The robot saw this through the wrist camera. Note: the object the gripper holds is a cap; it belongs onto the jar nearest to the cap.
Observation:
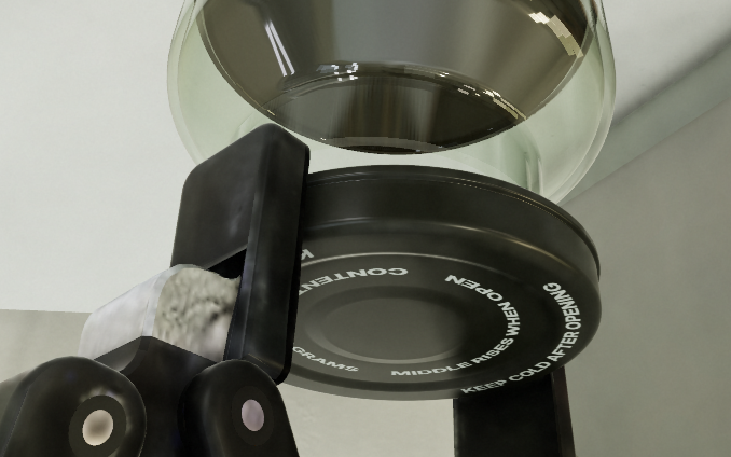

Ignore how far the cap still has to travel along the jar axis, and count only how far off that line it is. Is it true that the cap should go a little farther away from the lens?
Yes
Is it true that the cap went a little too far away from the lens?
No
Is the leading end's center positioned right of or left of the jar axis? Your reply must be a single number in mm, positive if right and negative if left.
3.4
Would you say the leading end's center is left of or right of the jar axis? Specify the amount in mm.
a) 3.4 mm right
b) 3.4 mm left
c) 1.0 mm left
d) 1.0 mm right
a
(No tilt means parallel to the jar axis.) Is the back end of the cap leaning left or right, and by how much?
Right, 2°
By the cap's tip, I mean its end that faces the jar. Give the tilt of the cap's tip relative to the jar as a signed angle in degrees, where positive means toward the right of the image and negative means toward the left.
-2°
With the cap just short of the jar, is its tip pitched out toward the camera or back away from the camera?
Out toward the camera
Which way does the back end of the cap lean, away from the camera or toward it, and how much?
Away from the camera, 3 degrees.
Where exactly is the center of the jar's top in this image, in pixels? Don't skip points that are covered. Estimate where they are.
(377, 244)
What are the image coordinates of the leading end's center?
(394, 279)
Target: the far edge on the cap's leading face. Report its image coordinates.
(387, 356)
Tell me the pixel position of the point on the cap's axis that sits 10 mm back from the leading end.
(393, 332)
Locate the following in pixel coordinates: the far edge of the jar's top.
(374, 323)
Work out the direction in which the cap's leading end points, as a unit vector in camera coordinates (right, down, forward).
[0.05, -0.82, 0.57]
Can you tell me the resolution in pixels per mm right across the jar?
5.5
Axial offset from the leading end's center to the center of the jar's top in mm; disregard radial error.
9.1 mm
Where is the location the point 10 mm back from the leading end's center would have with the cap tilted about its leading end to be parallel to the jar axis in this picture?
(391, 331)
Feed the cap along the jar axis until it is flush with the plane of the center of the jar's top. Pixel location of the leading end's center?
(396, 235)
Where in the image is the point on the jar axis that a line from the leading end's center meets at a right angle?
(374, 288)
